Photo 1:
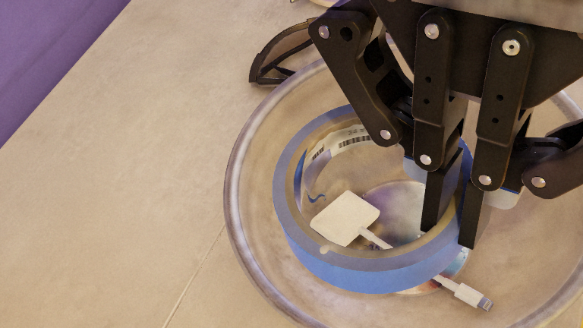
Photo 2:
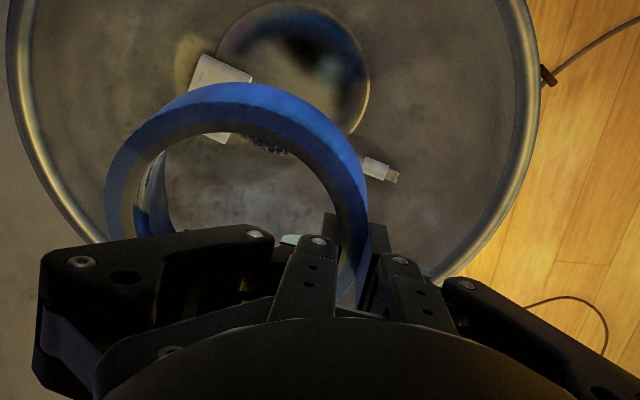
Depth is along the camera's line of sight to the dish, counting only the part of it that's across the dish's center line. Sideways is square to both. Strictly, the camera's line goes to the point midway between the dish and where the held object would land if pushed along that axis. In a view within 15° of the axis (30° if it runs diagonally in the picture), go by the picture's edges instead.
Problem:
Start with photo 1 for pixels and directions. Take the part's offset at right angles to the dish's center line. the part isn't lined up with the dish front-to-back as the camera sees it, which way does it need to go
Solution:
back, away from the camera
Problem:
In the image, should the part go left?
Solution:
No
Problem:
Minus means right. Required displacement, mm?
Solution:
-16.2 mm
